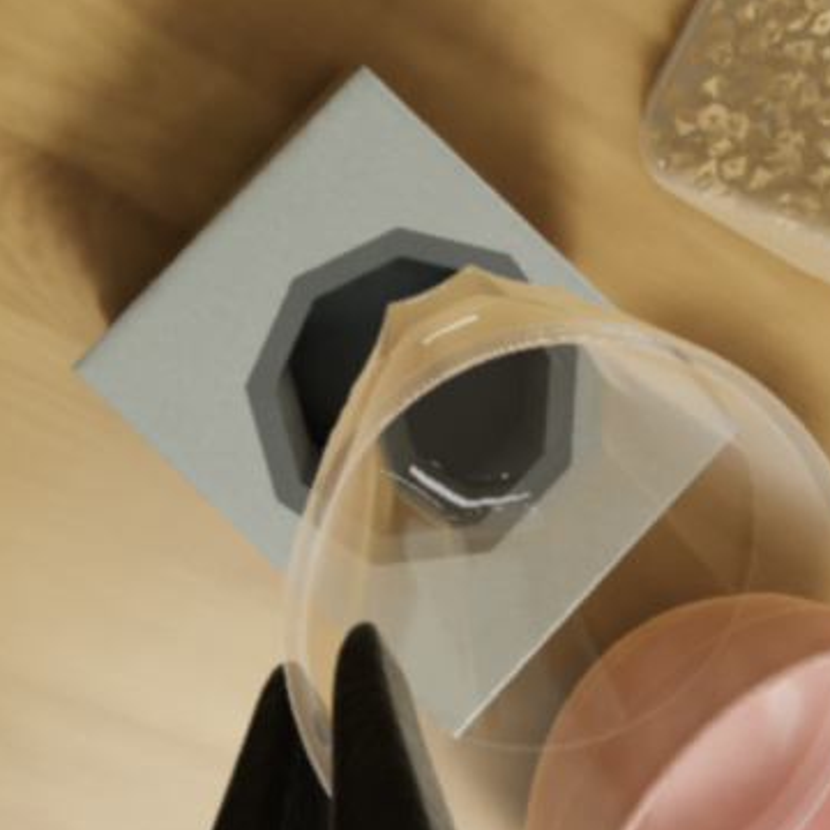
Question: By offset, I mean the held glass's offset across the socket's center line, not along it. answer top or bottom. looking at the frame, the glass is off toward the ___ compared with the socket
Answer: top

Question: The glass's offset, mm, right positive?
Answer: 18 mm
